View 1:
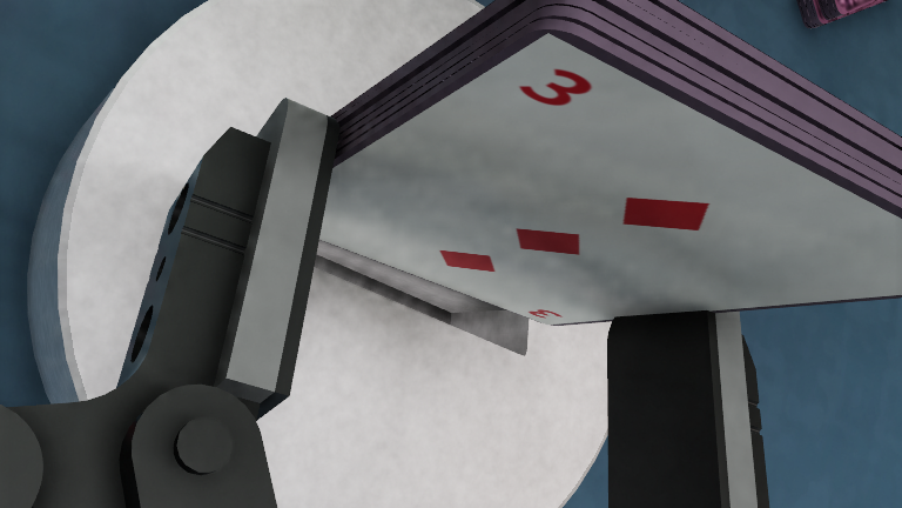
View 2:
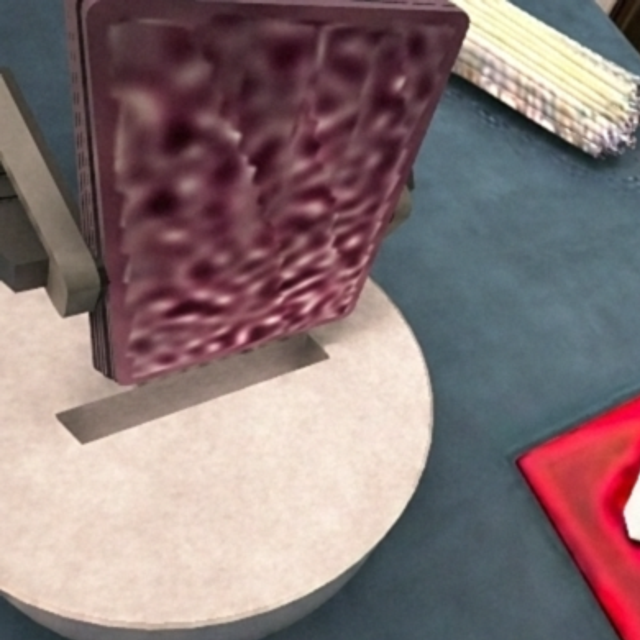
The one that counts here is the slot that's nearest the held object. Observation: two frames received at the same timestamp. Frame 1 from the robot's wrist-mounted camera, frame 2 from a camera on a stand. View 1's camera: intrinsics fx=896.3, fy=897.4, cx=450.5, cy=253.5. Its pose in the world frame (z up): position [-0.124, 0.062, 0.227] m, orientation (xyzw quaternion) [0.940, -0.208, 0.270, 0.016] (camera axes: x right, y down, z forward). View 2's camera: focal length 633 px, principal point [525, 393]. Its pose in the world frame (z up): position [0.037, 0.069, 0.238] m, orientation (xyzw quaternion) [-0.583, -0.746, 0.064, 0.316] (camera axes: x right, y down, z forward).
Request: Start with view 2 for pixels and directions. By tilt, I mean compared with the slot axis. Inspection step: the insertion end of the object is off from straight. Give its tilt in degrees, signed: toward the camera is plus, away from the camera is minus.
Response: 1.8°

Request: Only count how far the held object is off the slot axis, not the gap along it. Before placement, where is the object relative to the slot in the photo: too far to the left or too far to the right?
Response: It's too far to the right.

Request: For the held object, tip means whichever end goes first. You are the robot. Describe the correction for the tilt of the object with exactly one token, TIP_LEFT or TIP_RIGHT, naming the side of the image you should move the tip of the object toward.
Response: TIP_RIGHT

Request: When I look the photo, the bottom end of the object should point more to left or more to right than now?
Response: right

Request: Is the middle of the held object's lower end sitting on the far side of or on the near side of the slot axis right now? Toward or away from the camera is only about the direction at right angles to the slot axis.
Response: far side

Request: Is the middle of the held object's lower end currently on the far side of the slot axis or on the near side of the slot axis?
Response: far side

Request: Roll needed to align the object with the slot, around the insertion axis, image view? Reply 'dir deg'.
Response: cw 2.0

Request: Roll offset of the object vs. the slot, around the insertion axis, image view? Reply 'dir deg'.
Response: ccw 2.0
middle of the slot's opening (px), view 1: [401, 277]
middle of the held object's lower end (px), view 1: [410, 257]
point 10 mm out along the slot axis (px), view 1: [426, 273]
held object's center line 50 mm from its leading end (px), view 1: [574, 213]
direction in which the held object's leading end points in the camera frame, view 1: [-0.45, 0.11, 0.89]
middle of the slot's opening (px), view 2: [207, 383]
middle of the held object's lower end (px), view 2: [235, 343]
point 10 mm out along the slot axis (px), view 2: [207, 364]
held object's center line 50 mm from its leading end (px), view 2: [265, 199]
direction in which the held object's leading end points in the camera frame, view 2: [-0.45, 0.49, 0.75]
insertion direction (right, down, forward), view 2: [-0.40, 0.46, 0.79]
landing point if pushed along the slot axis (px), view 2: [233, 374]
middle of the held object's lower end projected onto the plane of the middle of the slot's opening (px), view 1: [371, 263]
